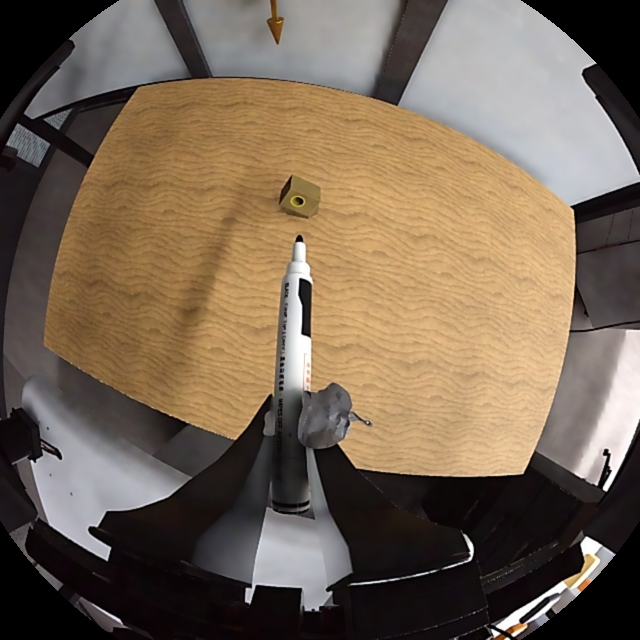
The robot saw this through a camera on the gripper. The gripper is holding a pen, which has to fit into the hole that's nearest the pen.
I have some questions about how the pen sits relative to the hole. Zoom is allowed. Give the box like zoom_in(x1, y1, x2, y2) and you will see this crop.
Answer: zoom_in(210, 160, 350, 300)
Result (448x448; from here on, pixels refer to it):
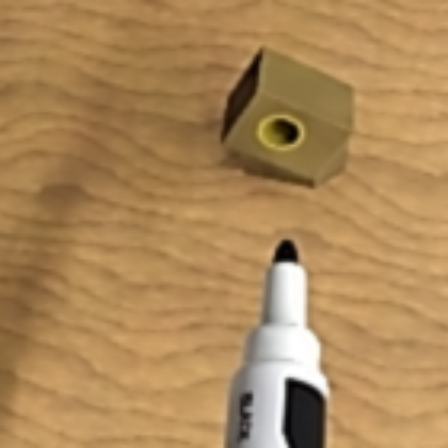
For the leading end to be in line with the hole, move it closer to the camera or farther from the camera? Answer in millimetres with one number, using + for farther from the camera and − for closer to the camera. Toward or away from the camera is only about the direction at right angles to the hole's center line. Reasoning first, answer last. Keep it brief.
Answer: Leading end at (287, 241), hole at (280, 132)
Gap along the axis ≈ 31.2 mm
Pushed straight in, it lands at (295, 119)
Its miss has a component of 14.0 px closer to the camera
Scale that way ≈ 3.8 px/mm
Offset = 14.0 / 3.8 = 3.7 mm
Answer: 3.7
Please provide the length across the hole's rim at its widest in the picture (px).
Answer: 39
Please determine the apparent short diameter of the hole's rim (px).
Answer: 28
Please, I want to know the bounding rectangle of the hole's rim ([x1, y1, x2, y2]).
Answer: [261, 118, 300, 146]
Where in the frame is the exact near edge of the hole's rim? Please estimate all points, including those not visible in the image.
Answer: (281, 118)
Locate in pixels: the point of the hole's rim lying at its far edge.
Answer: (279, 146)
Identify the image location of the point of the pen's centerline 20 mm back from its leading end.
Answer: (280, 340)
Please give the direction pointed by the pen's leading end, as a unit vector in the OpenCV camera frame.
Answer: [0.01, -0.93, 0.37]
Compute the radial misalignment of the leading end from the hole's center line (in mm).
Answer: 4.5
